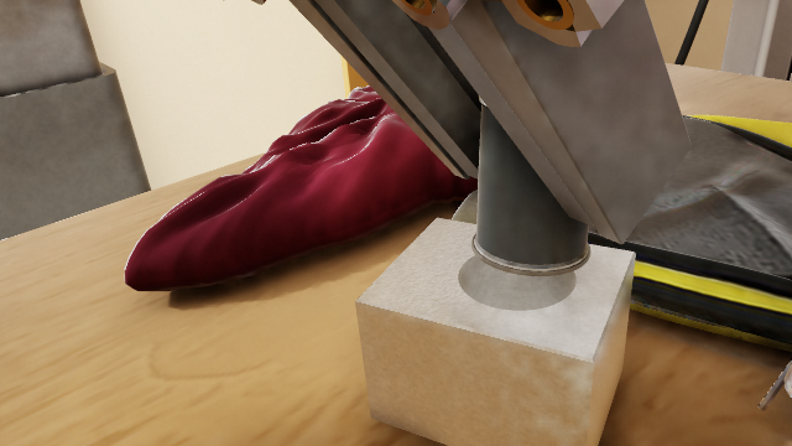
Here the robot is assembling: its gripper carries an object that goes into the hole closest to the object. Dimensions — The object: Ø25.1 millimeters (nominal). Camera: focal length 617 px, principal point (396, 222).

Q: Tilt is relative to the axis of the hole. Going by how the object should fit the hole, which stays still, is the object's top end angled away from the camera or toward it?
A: The top end is angled 3 degrees away from the camera.
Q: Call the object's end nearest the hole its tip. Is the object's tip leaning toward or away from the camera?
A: It's leaning toward the camera.
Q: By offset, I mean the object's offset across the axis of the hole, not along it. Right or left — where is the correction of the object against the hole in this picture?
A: Left
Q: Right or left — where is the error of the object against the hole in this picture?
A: Right
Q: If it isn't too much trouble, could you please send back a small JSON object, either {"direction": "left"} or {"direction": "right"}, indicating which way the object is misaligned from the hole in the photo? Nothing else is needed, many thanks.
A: {"direction": "right"}
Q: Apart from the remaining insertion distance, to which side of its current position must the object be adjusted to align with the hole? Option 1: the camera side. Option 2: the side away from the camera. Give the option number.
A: 2
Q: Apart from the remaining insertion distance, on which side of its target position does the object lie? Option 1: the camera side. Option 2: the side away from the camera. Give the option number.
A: 1
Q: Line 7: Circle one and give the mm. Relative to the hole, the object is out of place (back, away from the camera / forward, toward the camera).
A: Forward, toward the camera, 3 mm
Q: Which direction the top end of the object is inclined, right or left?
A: It is inclined to the right.
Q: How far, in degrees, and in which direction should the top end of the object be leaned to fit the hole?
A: 3° to the left
